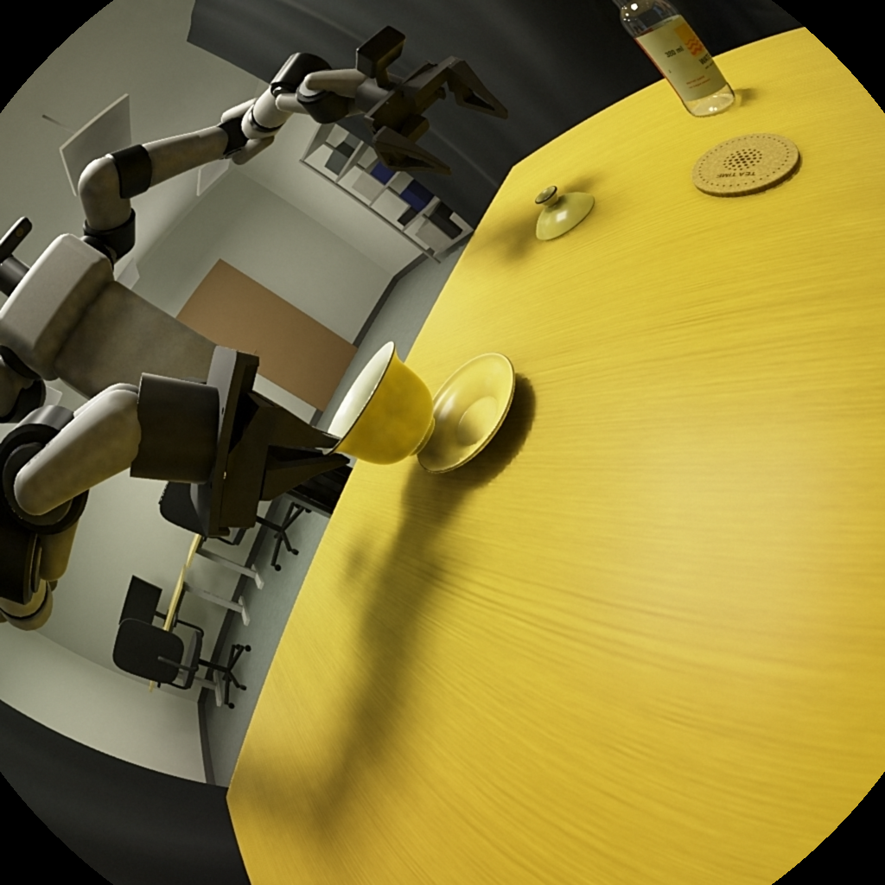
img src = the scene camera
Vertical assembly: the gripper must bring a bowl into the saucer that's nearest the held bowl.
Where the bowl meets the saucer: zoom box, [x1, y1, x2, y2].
[320, 270, 590, 540]
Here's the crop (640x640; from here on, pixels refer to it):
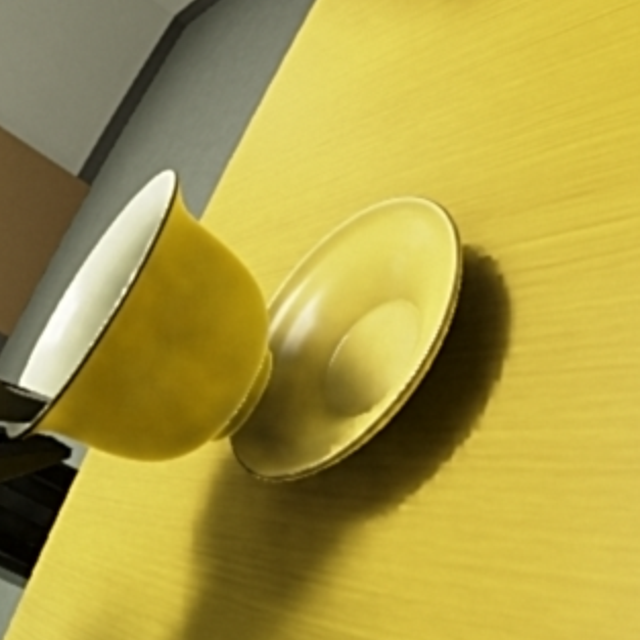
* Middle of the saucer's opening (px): (331, 329)
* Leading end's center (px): (239, 394)
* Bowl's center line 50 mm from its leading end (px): (101, 312)
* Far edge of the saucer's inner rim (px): (273, 299)
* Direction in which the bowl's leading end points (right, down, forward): [0.79, 0.47, 0.39]
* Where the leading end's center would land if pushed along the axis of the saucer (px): (249, 401)

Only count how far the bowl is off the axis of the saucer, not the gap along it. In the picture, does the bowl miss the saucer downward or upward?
It misses downward in the picture.

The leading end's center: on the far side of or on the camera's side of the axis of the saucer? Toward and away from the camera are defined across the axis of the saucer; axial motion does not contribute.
Far side

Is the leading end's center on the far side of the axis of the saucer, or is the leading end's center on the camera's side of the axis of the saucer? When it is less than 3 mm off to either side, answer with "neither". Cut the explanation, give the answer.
Far side

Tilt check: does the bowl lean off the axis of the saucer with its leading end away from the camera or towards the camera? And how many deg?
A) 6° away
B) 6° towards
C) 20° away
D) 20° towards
B

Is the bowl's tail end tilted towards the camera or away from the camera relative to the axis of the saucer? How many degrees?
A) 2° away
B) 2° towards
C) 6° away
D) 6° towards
C
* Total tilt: 6°
